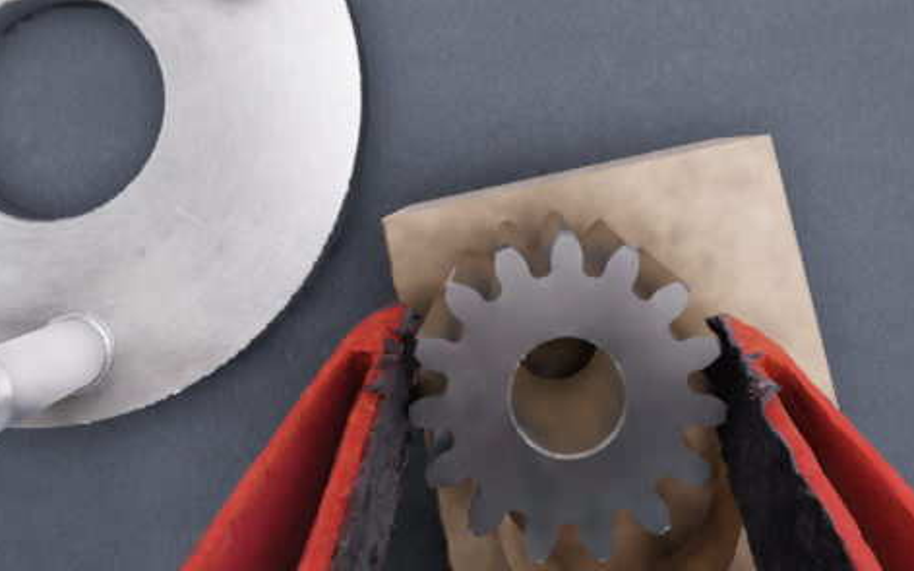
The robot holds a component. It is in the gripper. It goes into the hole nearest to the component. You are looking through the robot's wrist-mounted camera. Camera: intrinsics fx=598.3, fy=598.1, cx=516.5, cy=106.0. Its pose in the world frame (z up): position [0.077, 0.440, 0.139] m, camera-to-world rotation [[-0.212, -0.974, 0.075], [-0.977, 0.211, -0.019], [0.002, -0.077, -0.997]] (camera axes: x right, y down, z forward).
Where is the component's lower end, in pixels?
[554, 334]
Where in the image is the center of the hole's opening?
[619, 498]
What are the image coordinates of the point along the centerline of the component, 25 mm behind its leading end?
[567, 396]
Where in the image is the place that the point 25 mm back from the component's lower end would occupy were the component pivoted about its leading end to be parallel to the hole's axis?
[566, 392]
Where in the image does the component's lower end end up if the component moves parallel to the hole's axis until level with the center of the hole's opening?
[553, 329]
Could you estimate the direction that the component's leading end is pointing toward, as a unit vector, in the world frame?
[0.02, 0.00, -1.00]
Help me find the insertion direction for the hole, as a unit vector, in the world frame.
[0.00, 0.00, -1.00]
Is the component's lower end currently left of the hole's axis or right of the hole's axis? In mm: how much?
Left, 3 mm
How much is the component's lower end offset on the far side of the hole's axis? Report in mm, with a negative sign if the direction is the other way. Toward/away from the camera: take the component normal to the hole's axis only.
-31
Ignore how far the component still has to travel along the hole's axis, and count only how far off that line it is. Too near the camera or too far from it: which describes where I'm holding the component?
Too near the camera.
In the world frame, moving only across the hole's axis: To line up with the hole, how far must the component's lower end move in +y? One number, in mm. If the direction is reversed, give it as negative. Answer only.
-5
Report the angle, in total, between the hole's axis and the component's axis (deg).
1 deg
